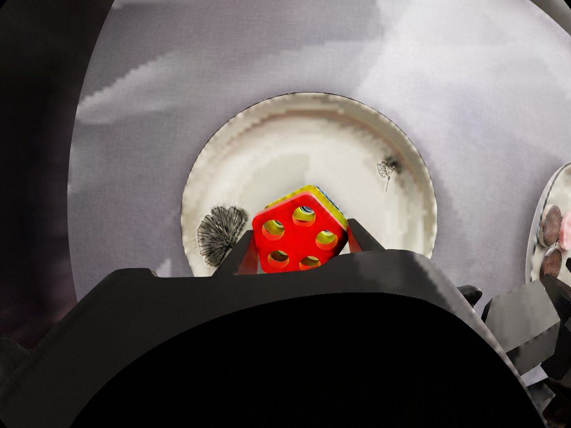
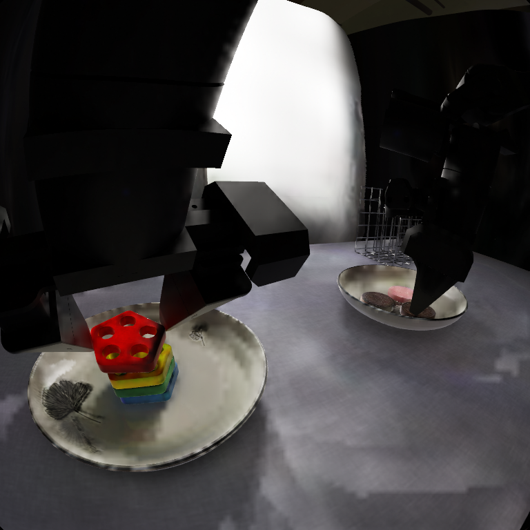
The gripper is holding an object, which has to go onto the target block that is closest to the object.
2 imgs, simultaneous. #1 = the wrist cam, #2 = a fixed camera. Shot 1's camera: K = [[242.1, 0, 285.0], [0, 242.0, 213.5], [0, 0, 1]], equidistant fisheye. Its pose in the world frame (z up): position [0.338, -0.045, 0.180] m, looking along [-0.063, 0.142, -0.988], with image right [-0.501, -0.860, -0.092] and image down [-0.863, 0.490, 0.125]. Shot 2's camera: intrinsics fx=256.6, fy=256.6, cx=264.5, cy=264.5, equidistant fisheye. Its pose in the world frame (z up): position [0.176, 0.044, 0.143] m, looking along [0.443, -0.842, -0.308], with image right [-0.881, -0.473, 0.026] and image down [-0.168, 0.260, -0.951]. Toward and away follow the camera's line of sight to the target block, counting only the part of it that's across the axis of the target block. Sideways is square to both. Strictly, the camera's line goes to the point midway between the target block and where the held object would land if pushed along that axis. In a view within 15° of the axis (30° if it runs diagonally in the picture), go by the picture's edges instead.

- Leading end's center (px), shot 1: (298, 237)
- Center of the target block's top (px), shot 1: (303, 229)
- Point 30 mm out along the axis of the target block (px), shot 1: (302, 240)
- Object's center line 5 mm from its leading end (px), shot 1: (298, 241)
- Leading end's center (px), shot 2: (128, 345)
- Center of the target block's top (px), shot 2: (135, 356)
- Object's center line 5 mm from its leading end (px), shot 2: (127, 340)
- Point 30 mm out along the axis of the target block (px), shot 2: (126, 320)
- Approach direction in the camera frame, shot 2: [-0.03, 0.95, 0.31]
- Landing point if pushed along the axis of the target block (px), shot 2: (132, 359)
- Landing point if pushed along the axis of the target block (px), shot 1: (299, 233)
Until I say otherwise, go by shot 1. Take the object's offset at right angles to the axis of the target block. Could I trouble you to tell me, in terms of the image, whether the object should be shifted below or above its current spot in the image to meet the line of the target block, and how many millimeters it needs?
Above, 2.5 mm
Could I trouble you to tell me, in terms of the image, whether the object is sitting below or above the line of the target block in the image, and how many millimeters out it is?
Below, 2.5 mm
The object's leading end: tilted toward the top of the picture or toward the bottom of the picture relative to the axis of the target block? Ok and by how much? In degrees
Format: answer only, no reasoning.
Up, 13°
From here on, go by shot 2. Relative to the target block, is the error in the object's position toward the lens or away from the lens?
Toward the lens
